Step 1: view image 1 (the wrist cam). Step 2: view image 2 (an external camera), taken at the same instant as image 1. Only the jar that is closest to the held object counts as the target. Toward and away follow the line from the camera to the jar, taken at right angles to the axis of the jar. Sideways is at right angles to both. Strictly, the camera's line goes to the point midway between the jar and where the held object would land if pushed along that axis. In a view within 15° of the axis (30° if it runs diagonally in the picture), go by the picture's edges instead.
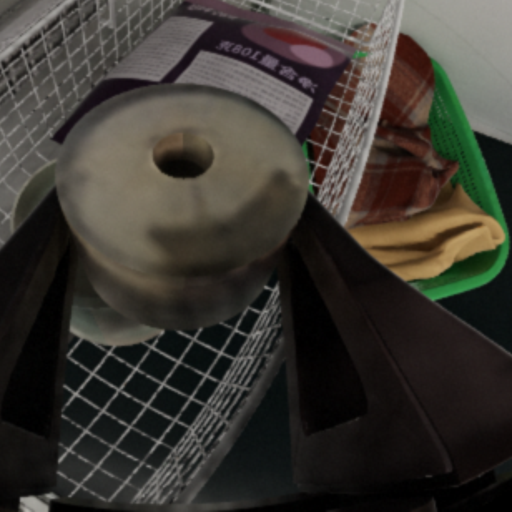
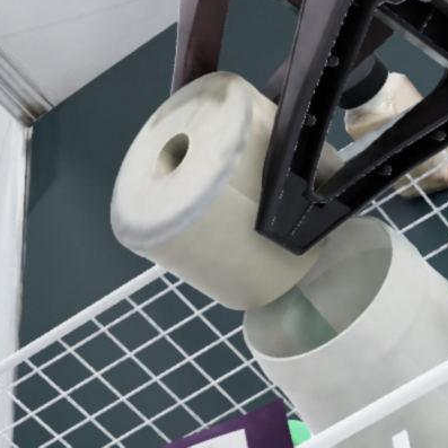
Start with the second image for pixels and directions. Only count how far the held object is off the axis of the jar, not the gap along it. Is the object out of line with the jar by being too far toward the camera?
No
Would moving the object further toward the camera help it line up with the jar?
Yes
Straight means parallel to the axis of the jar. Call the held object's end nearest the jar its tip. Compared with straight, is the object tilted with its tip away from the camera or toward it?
It's tilted with its tip away from the camera.
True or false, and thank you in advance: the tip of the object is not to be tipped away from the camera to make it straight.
True
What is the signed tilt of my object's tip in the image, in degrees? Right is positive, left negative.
11°
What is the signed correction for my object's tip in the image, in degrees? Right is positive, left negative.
-11°
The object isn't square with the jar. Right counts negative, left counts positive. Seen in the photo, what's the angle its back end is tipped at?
11°
